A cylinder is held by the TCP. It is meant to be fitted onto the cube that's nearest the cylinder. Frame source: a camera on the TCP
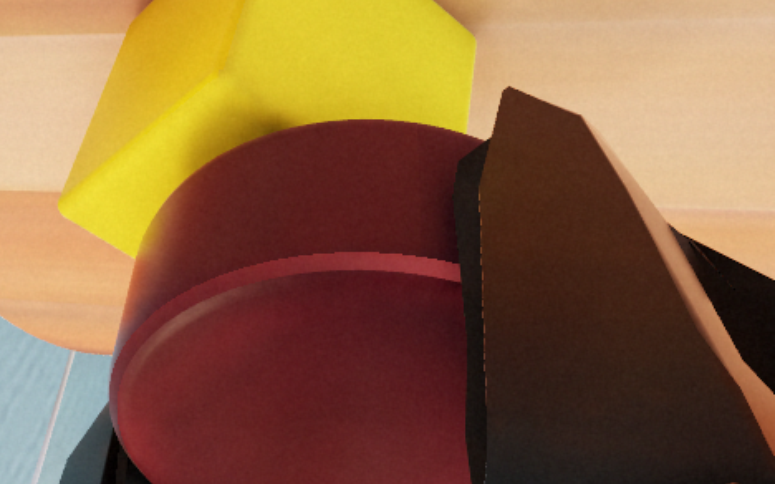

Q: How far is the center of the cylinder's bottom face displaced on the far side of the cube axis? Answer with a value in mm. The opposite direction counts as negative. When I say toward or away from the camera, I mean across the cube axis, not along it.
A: -2.2
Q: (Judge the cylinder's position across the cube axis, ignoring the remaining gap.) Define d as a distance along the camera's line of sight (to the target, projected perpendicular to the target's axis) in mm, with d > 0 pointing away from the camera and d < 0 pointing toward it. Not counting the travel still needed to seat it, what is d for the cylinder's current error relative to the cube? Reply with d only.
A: -2.2
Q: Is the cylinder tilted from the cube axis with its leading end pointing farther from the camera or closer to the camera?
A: farther
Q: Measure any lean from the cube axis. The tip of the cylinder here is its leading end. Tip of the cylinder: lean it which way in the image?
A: Right
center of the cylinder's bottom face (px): [364, 291]
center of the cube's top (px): [244, 230]
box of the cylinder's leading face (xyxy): [140, 109, 600, 424]
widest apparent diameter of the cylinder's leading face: 461 px
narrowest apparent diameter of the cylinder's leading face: 314 px
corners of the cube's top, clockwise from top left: [49, 211], [217, 74], [458, 249], [262, 340]
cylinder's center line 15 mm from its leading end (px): [361, 426]
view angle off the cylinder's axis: 47°
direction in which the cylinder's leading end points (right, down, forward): [0.10, -0.71, 0.69]
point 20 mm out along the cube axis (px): [196, 410]
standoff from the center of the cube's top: 5.5 mm
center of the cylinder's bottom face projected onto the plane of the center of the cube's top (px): [372, 244]
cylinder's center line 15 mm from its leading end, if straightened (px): [339, 438]
